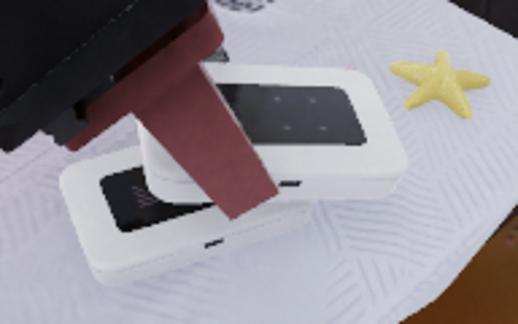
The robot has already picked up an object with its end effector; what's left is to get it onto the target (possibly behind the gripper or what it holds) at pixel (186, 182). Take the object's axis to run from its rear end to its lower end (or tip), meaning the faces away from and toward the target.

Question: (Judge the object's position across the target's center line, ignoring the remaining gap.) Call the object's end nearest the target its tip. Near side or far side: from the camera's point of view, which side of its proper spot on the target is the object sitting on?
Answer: Far side
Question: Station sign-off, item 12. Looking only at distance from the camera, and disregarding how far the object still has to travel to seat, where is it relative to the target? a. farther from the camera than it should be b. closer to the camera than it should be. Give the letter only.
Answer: a
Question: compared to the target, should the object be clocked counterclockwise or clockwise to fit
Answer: counterclockwise
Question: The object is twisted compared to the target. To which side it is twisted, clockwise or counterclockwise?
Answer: Clockwise
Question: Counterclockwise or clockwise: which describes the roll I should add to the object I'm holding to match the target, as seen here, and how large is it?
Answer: Counterclockwise, 12°.
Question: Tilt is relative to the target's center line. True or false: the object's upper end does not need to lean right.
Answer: true
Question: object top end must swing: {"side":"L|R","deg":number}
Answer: {"side":"L","deg":9}
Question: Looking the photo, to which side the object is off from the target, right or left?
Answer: Right
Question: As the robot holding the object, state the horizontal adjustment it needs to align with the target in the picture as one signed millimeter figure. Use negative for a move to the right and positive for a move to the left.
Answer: +31 mm
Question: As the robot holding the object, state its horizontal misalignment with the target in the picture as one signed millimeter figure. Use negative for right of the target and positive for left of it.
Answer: -31 mm
